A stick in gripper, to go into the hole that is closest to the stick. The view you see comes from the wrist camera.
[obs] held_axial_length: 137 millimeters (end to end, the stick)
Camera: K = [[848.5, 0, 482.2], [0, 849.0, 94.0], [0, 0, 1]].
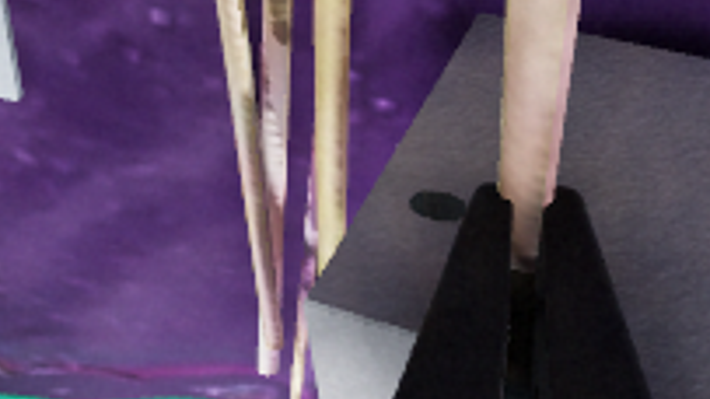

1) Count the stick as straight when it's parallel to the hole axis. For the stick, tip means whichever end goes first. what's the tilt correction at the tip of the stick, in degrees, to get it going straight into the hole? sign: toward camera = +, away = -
+19°

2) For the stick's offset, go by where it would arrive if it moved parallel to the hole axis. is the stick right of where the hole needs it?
yes

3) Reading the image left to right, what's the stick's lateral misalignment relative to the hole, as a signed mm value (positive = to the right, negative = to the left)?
+8.8 mm

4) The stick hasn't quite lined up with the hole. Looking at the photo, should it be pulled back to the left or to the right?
It should be pulled back to the left.

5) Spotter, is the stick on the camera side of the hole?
Yes

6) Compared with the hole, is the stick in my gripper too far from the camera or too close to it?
It's too close to the camera.

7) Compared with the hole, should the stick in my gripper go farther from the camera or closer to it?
It should go farther from the camera.
